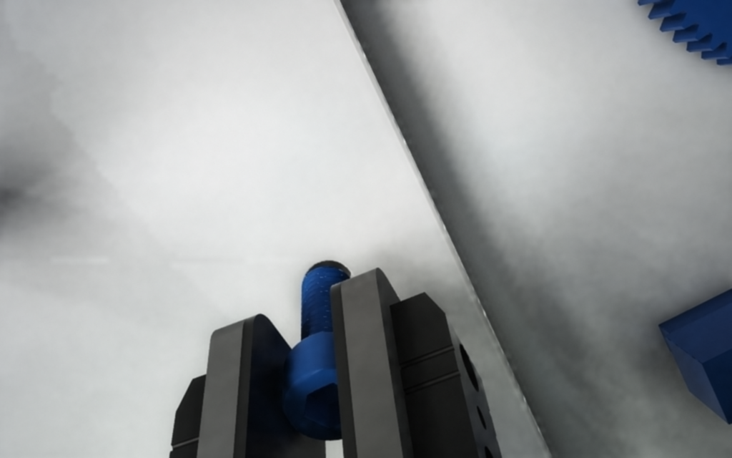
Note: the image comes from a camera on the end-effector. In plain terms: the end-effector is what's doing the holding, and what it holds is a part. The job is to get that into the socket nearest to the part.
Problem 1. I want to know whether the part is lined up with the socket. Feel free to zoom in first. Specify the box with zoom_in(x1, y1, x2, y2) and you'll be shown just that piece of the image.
zoom_in(170, 140, 460, 430)
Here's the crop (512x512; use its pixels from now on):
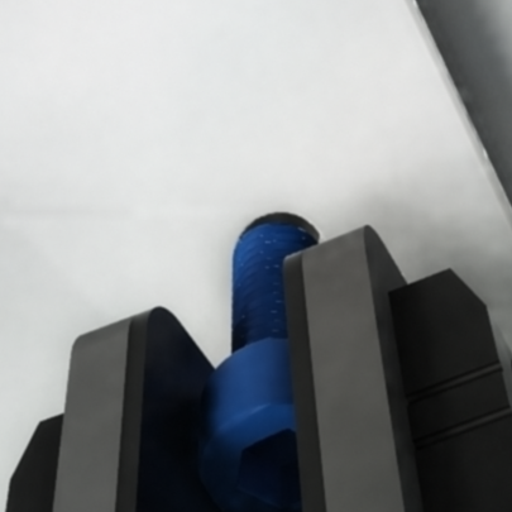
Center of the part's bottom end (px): (277, 257)
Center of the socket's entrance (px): (280, 257)
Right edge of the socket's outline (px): (326, 256)
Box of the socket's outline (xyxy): [235, 212, 325, 300]
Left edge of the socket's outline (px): (235, 257)
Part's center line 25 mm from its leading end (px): (283, 441)
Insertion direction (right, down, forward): [-0.05, -0.17, 0.98]
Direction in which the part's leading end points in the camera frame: [-0.06, -0.51, 0.86]
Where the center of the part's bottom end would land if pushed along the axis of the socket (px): (276, 227)
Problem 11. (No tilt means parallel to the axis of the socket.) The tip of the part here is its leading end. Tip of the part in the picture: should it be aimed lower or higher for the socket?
lower
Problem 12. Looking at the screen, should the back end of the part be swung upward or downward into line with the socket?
upward
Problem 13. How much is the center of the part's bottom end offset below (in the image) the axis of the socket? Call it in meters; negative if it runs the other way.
-0.0031
